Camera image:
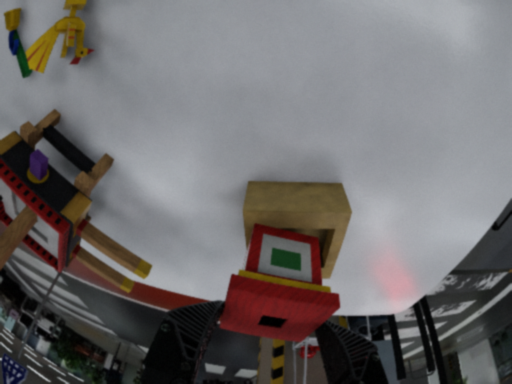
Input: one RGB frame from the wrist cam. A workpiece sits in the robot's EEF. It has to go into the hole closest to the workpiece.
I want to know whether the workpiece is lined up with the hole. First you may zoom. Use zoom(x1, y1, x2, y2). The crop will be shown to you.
zoom(170, 184, 370, 384)
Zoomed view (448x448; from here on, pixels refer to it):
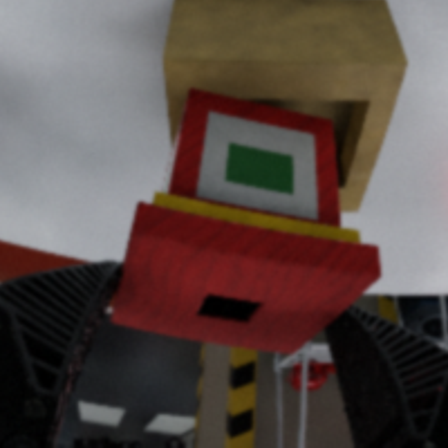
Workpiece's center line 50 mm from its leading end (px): (233, 261)
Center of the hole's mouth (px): (288, 148)
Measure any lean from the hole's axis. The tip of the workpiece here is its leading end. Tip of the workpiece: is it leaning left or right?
Right.
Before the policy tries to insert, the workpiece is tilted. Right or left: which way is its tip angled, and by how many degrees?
Right, 2.3 degrees
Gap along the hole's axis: 2 mm
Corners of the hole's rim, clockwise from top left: (217, 98), (370, 100), (344, 187), (218, 186)
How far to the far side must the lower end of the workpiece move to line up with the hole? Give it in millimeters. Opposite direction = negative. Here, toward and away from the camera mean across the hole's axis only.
2
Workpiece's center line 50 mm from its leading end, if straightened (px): (239, 264)
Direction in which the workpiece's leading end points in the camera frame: [0.13, -0.56, 0.82]
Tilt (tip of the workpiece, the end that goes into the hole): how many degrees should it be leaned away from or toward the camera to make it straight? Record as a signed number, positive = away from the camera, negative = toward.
-2.5°
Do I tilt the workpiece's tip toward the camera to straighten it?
Yes.
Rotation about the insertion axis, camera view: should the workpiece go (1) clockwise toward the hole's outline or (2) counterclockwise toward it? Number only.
2
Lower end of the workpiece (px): (243, 150)
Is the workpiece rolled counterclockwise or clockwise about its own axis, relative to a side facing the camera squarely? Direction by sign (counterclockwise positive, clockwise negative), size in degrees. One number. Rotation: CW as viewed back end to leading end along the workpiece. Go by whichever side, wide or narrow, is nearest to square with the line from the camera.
-12.7
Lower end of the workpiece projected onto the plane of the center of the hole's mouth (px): (243, 145)
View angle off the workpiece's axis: 49.0°
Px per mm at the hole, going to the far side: 1.6
